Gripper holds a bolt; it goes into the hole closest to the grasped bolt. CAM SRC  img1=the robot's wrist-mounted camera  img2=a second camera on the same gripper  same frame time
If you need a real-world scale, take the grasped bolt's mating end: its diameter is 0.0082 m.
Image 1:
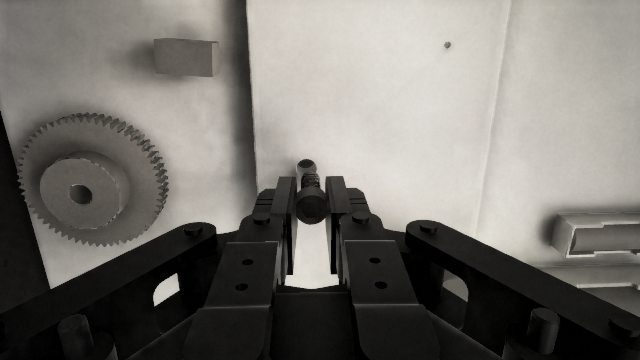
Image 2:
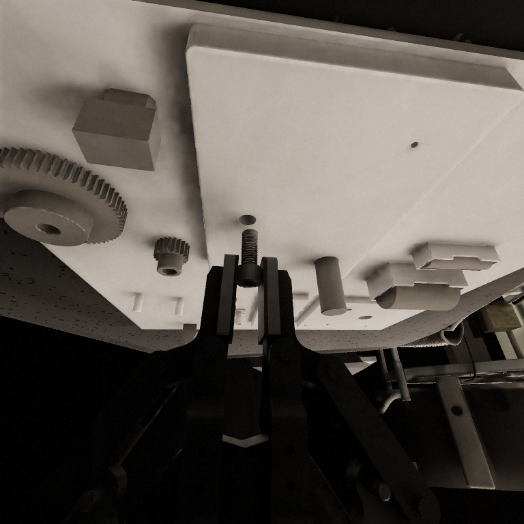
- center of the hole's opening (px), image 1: (306, 168)
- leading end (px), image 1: (310, 179)
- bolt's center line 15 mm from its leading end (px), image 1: (311, 194)
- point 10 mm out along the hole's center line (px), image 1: (306, 176)
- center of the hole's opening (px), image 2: (247, 220)
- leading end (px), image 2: (250, 232)
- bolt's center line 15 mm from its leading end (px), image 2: (249, 258)
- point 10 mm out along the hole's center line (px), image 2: (247, 236)
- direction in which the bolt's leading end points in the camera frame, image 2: [0.00, -0.91, 0.41]
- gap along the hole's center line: 5.7 mm
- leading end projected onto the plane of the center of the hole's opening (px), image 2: (249, 223)
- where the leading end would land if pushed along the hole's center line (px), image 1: (310, 175)
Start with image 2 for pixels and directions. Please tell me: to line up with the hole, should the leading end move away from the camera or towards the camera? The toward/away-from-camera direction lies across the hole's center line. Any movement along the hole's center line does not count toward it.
towards
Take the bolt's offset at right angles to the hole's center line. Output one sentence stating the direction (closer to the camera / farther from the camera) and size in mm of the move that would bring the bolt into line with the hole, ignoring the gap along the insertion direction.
Move it 3.1 mm closer to the camera.
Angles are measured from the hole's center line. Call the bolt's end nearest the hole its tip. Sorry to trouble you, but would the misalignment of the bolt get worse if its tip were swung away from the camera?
No
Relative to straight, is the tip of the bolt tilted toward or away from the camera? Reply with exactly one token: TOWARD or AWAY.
TOWARD
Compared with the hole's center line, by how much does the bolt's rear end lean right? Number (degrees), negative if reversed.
-1.4
